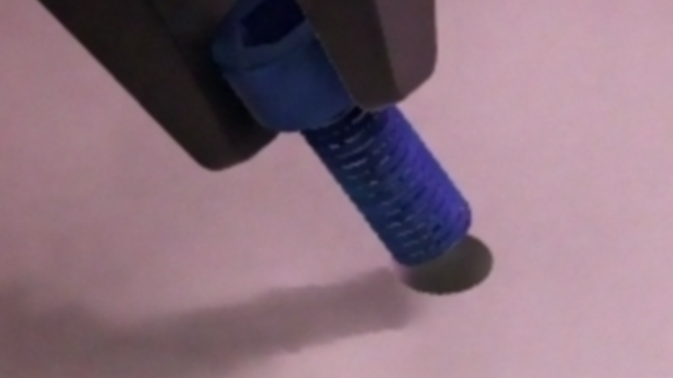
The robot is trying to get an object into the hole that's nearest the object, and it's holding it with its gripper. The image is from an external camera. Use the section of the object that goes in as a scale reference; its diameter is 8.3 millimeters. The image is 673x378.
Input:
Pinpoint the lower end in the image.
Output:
[433, 234]
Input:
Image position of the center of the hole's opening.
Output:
[441, 261]
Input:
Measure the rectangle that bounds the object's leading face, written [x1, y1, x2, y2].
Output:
[392, 200, 474, 269]
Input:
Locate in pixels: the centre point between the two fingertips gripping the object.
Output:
[341, 117]
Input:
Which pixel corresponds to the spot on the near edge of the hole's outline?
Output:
[442, 293]
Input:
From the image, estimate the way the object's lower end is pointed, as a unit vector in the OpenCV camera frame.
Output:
[0.46, 0.68, 0.58]
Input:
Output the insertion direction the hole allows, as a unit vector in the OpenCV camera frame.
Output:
[-0.01, 0.78, 0.62]
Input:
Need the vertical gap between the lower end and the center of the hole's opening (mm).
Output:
5.7 mm
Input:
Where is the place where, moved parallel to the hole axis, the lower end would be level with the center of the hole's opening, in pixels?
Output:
[434, 284]
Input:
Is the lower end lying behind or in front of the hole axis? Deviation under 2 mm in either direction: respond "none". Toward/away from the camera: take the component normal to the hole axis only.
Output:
in front
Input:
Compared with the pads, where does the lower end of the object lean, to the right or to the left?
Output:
left
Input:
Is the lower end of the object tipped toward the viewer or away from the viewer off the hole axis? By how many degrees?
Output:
away, 1°
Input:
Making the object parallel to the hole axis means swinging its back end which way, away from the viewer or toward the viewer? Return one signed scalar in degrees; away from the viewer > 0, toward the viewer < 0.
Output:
1
